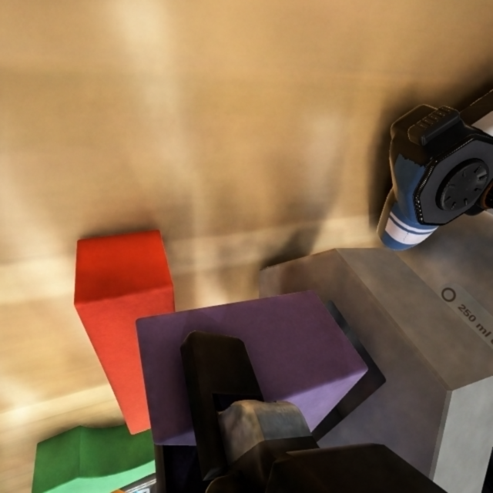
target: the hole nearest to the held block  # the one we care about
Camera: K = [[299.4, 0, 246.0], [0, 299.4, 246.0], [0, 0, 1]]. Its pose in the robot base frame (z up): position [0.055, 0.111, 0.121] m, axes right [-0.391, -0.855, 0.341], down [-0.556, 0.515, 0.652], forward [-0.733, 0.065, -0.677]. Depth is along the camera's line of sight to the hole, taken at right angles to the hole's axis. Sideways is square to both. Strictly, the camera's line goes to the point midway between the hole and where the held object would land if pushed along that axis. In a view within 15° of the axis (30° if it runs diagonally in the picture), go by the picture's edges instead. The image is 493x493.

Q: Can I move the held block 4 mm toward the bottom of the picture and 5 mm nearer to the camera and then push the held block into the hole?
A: No. That move goes the wrong way. Tilt the held block's back end 3 degrees toward the top of the picture and 3 degrees nearer to the camera, pivoting on its leading end. Move the held block 4 mm toward the bottom of the picture and 5 mm further from the camera. Then push it straight in.
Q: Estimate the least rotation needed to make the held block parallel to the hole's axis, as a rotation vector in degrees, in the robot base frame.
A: [-1, 1, -3]
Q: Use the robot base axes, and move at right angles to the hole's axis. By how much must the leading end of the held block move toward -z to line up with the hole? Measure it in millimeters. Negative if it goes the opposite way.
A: -3
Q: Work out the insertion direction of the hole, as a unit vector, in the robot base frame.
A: [-0.67, -0.74, 0.00]
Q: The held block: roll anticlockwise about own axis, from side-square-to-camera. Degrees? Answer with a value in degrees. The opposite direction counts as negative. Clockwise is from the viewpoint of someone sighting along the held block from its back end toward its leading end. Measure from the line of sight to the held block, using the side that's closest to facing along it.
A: 20
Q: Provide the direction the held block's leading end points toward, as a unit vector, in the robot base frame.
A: [-0.63, -0.78, -0.03]
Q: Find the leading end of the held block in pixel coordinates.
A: (306, 372)
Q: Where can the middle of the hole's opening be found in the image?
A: (316, 380)
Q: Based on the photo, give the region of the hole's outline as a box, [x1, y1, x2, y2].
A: [273, 298, 387, 453]
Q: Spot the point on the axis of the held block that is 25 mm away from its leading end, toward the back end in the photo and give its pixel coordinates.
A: (259, 387)
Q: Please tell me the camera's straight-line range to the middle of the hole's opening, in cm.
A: 16.3 cm
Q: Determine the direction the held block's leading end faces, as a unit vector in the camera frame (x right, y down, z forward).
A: [0.90, -0.07, 0.43]
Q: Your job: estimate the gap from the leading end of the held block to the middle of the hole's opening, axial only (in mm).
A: 8 mm
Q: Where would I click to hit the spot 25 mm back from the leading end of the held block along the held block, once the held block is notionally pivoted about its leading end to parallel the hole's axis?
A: (259, 383)
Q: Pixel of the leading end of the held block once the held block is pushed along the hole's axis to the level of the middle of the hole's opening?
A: (319, 369)
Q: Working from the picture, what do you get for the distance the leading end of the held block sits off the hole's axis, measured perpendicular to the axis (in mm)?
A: 6 mm
